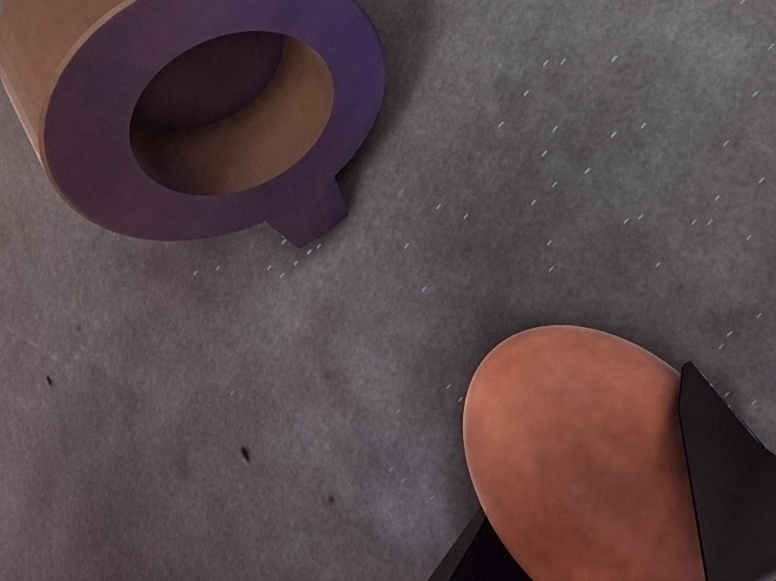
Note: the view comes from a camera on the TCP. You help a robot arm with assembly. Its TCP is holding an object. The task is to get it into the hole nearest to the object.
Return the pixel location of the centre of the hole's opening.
(241, 118)
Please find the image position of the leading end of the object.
(487, 355)
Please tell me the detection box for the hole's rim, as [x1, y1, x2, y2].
[129, 30, 333, 195]
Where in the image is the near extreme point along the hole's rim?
(185, 51)
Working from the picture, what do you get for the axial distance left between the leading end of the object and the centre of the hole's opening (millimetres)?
77.1 mm
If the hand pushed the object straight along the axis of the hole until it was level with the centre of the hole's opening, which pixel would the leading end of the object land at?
(289, 113)
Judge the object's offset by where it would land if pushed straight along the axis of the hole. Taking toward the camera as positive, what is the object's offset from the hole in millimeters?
-6.7 mm
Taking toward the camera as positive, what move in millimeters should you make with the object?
6.7 mm
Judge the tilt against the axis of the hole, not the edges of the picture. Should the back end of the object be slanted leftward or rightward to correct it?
It should be slanted leftward.
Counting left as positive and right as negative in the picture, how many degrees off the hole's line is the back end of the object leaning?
-8°
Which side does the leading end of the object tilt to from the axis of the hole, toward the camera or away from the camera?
toward
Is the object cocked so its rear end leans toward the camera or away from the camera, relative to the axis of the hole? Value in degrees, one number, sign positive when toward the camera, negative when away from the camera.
-24
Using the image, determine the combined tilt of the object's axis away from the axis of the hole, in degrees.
26°
